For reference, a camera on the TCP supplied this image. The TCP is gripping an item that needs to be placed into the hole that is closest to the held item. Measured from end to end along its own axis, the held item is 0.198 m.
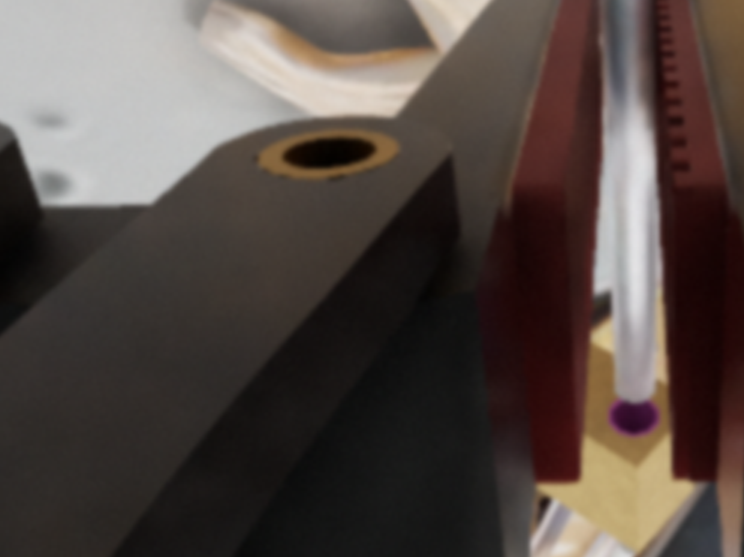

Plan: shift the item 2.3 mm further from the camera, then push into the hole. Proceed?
Not yet. Tilt the item's tail end 4° further from the camera, pivoting on its leading end. Then make that move, and push it straight in.
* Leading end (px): [635, 387]
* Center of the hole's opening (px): [634, 415]
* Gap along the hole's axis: 11.0 mm
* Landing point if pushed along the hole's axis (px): [635, 426]
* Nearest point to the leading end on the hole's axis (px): [633, 376]
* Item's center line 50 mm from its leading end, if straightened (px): [631, 149]
